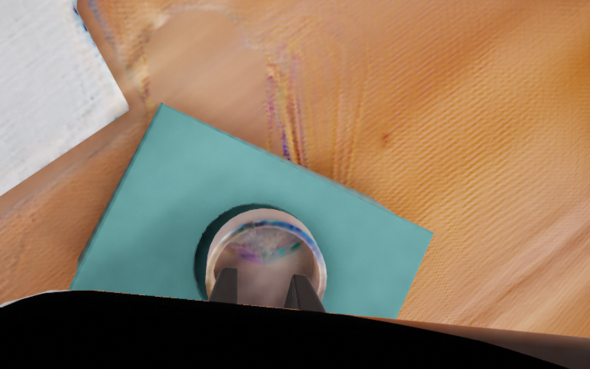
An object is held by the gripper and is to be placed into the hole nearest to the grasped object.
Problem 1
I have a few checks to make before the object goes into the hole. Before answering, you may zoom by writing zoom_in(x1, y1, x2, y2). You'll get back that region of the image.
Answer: zoom_in(120, 119, 370, 369)
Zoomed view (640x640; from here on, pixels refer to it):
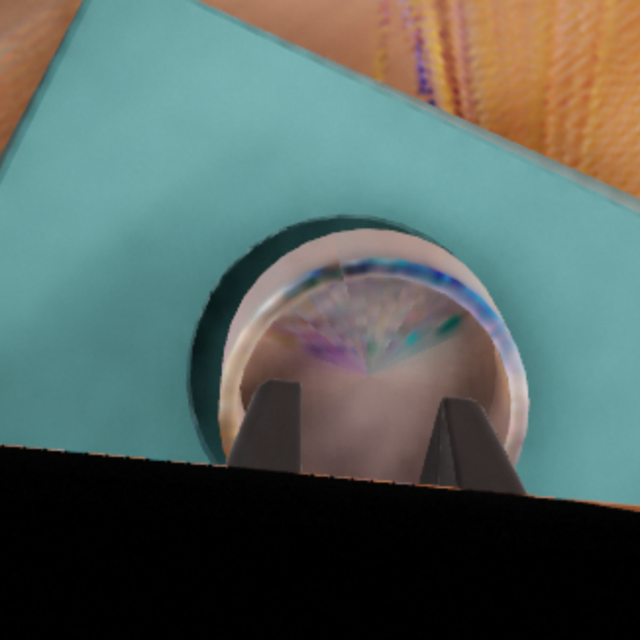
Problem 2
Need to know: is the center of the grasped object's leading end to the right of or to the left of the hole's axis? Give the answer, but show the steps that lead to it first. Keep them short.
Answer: Leading end at [367, 369], hole at [348, 375]
Gap along the axis ≈ 11.6 mm
Pushed straight in, it lands at [361, 365]
Its miss has a component of 13.2 px to the right
Scale that way ≈ 10.04 px/mm
Offset = 13.2 / 10.04 = 1.3 mm
Answer: right
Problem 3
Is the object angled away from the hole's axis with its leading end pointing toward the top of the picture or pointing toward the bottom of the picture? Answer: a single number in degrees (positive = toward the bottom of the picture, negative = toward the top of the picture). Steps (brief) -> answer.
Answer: Leading end at [367, 369]
10 mm back along its center line: [373, 402]
If it were straight, that would be at [372, 374]
The difference has a component of 27.9 px toward the bottom of the picture
At about 11.54 px/mm, that's 27.9 / 11.54 = 2.4 mm
Its rear end leans asin(2.4 / 10) = 14° that way, so its leading end points toward the top of the picture
Answer: -14
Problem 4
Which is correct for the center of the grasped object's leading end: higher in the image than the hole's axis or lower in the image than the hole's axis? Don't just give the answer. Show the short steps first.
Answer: Leading end at [367, 369], hole at [348, 375]
Gap along the axis ≈ 11.6 mm
Pushed straight in, it lands at [361, 365]
Its miss has a component of 10.1 px toward the top of the picture
Scale that way ≈ 10.12 px/mm
Offset = 10.1 / 10.12 = 1.0 mm
Answer: higher
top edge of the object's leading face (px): [369, 228]
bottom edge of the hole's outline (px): [347, 538]
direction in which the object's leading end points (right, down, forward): [-0.10, -0.17, 0.98]
